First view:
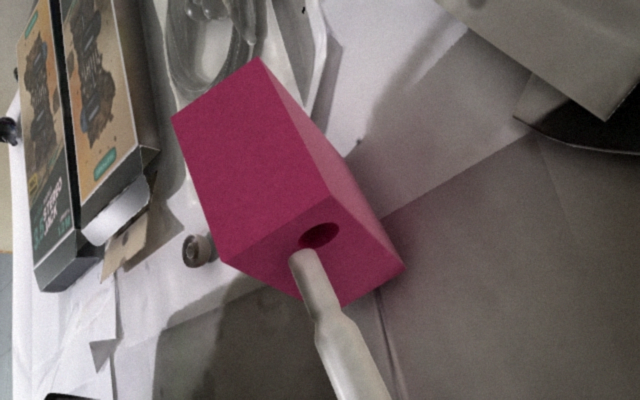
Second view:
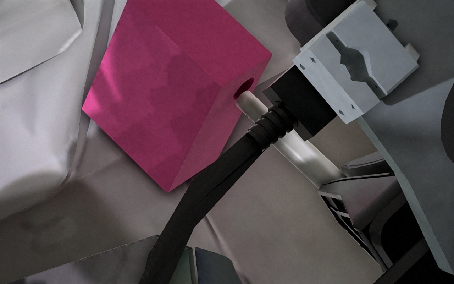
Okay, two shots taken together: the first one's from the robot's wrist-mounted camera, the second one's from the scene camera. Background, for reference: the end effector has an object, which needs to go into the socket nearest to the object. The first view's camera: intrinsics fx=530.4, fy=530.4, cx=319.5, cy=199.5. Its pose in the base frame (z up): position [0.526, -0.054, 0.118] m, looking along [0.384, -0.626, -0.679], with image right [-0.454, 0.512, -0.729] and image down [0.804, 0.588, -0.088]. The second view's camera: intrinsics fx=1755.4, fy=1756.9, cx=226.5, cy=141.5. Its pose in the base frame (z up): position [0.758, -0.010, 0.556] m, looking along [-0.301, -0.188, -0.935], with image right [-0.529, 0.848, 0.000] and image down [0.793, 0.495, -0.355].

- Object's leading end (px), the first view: (301, 255)
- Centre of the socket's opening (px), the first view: (318, 236)
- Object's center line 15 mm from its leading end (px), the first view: (329, 320)
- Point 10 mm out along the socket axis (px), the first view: (338, 276)
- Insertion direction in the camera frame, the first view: [-0.39, -0.76, 0.52]
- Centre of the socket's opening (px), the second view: (243, 88)
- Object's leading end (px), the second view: (241, 96)
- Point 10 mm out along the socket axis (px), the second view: (266, 109)
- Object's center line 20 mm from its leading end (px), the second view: (286, 139)
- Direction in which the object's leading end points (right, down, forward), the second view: [-0.70, -0.66, 0.27]
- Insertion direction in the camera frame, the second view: [-0.70, -0.67, 0.25]
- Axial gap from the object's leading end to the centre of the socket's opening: 2.5 mm
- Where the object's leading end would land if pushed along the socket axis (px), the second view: (235, 91)
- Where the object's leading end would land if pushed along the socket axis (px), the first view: (296, 246)
